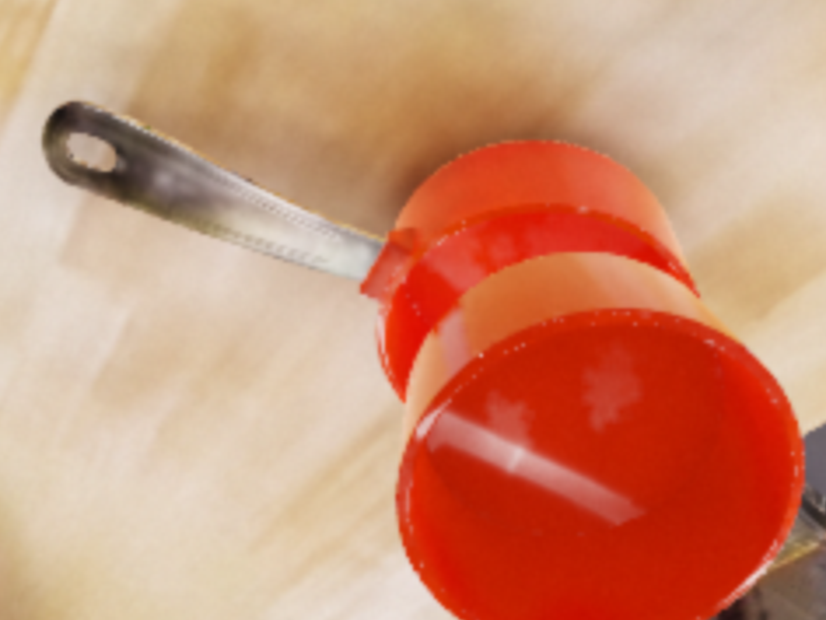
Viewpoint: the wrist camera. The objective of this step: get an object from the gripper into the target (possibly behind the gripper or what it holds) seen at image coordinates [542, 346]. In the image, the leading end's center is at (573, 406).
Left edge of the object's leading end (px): (410, 430)
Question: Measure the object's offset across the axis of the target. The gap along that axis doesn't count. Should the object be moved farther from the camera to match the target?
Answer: Yes
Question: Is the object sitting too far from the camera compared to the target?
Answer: No
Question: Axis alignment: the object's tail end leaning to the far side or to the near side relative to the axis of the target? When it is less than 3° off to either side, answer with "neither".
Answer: Near side
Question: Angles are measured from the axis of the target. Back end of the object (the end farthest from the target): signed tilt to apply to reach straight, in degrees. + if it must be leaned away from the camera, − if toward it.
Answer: 15°
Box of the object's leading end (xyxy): [407, 249, 731, 537]
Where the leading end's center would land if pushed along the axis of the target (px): (559, 295)
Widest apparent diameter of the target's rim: 310 px
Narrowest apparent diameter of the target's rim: 238 px
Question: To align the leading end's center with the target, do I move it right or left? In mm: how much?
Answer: 5.0 mm left
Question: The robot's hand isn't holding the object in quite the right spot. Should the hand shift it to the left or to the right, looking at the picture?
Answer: It should shift it to the left.
